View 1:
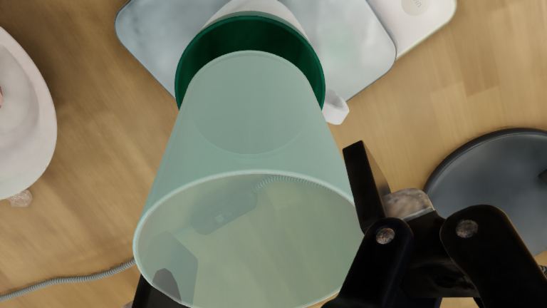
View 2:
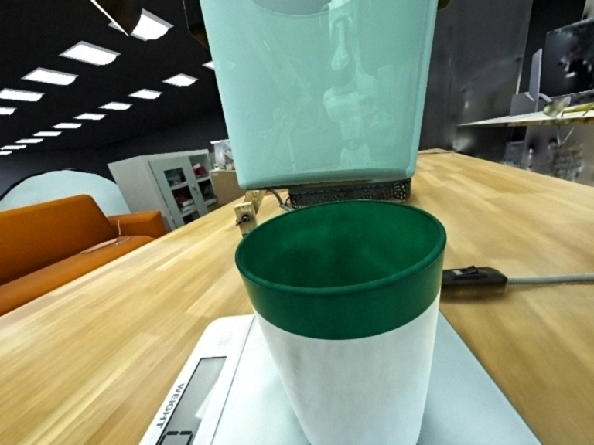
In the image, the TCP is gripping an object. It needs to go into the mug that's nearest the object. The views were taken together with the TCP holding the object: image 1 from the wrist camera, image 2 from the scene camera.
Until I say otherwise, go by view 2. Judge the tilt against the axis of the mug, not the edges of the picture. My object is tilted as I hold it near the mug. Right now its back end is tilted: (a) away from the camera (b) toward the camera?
a

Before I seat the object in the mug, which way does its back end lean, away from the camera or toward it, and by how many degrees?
Away from the camera, by 13 degrees.
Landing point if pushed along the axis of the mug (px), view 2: [328, 227]
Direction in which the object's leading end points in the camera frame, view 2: [0.06, 0.99, 0.14]
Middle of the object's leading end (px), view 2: [322, 185]
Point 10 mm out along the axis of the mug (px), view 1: [249, 101]
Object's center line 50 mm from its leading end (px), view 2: [315, 32]
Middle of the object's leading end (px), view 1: [249, 106]
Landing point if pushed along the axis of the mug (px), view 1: [251, 93]

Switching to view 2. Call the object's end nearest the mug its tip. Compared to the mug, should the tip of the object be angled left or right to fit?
Right.

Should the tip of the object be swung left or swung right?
It should be swung right.
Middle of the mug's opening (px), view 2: [329, 227]
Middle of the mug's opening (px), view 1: [250, 93]
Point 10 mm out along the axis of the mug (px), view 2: [326, 203]
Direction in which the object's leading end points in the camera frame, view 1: [-0.06, -0.67, 0.74]
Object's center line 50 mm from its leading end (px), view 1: [252, 184]
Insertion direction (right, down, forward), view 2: [0.19, 0.92, 0.34]

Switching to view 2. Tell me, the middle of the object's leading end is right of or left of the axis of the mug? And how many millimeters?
Left, 0.4 mm

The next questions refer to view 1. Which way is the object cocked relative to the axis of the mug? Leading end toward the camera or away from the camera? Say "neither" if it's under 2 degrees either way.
Toward

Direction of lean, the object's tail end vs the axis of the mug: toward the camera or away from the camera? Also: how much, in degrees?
Away, 13 degrees
